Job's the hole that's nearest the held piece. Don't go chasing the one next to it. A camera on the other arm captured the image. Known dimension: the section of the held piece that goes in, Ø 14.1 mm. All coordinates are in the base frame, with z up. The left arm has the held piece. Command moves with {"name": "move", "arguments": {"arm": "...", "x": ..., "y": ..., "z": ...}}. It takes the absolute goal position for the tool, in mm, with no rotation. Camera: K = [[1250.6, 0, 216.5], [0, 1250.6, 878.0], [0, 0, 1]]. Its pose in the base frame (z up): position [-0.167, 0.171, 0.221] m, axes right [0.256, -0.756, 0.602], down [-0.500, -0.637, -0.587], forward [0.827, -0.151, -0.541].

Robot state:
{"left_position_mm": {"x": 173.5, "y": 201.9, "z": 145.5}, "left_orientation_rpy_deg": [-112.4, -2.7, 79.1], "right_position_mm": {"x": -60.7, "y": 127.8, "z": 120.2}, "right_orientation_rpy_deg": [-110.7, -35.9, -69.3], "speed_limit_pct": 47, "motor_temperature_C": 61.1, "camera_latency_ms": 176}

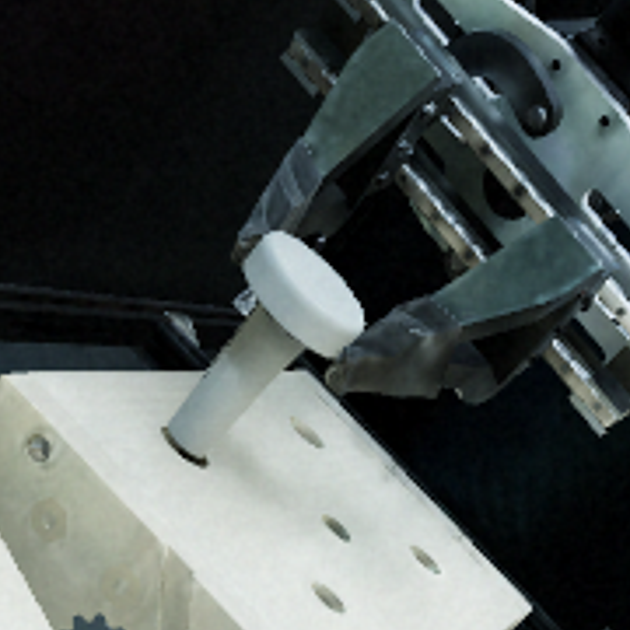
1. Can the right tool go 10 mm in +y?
{"name": "move", "arguments": {"arm": "right", "x": -60.7, "y": 137.8, "z": 120.2}}
